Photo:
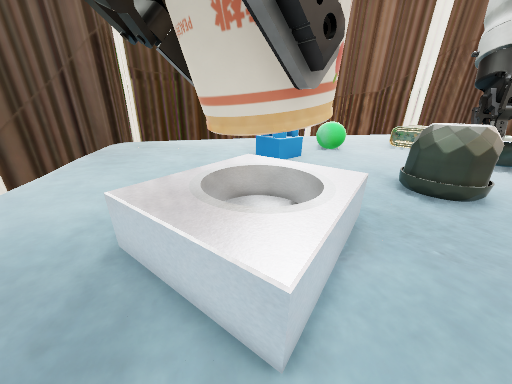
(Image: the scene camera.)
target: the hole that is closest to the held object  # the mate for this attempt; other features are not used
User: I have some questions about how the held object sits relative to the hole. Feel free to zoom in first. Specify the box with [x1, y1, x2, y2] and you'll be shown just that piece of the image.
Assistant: [110, 0, 370, 260]
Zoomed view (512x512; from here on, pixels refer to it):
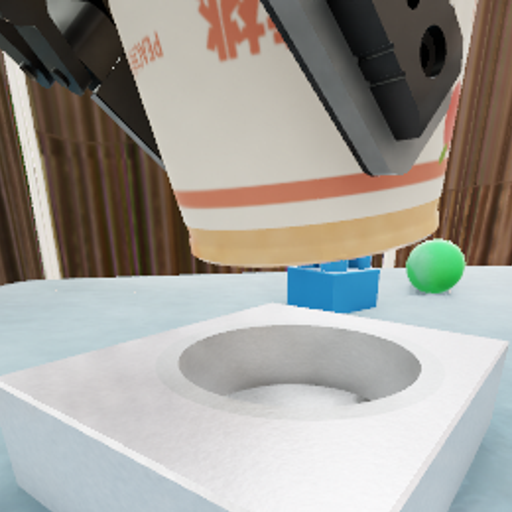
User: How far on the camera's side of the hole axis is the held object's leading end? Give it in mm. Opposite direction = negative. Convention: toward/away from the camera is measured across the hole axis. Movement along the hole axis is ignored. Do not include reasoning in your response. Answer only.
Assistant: 4.9
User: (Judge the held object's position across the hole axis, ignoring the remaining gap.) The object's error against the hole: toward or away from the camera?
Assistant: Toward
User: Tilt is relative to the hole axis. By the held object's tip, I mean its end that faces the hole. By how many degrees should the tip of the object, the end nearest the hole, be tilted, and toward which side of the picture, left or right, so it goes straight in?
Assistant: 7° to the left
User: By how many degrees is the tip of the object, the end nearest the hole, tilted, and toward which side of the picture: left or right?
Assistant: 7° to the right
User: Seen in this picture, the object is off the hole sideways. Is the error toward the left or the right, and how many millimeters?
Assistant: Toward the right, 2.9 mm
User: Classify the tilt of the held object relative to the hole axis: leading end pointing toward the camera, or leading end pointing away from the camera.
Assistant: away
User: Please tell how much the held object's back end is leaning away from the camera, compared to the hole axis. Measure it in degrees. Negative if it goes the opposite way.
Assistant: -7
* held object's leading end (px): [311, 235]
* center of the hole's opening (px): [299, 354]
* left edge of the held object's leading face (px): [196, 248]
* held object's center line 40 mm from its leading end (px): [299, 77]
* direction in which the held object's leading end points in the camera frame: [0.11, 0.87, 0.48]
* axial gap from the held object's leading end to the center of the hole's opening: 40.8 mm
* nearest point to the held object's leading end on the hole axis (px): [302, 234]
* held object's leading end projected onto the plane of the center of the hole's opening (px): [307, 359]
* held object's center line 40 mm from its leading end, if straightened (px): [317, 80]
